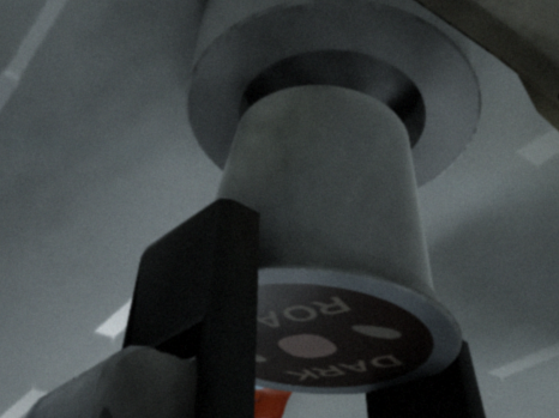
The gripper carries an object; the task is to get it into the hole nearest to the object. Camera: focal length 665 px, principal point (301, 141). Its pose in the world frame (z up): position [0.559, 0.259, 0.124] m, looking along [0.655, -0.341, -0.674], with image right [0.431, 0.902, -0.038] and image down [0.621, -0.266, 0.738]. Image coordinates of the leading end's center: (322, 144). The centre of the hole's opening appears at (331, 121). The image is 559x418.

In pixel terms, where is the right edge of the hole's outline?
(425, 122)
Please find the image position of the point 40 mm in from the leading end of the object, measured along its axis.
(310, 319)
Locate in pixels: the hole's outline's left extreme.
(239, 119)
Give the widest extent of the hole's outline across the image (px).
186 px
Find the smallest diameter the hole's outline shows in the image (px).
129 px
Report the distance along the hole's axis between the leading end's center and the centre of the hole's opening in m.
0.0040 m
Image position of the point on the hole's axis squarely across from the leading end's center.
(331, 134)
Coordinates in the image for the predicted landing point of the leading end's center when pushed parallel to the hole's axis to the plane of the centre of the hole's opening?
(322, 131)
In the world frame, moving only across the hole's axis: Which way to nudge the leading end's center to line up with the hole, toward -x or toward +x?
-x
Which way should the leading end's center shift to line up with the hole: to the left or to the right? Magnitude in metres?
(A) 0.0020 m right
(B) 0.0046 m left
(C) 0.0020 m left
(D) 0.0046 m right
A
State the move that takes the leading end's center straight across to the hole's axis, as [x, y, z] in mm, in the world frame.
[-2.1, 3.1, 0.0]
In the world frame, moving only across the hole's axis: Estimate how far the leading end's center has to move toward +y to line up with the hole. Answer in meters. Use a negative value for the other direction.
0.0031
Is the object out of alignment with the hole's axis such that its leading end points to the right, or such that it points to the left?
Right
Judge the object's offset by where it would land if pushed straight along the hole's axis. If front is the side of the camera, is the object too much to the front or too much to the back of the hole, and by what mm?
Too much to the back, 3.2 mm.
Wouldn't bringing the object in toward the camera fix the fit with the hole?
Yes
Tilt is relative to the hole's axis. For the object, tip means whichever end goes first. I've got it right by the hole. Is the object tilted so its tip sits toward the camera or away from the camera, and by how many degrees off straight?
Tip toward the camera, 2°
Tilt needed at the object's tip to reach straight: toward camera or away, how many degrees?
Away, 2°
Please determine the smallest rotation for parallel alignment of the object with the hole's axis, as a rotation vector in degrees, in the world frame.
[-3, -1, 0]
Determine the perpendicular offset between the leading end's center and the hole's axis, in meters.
0.0037 m
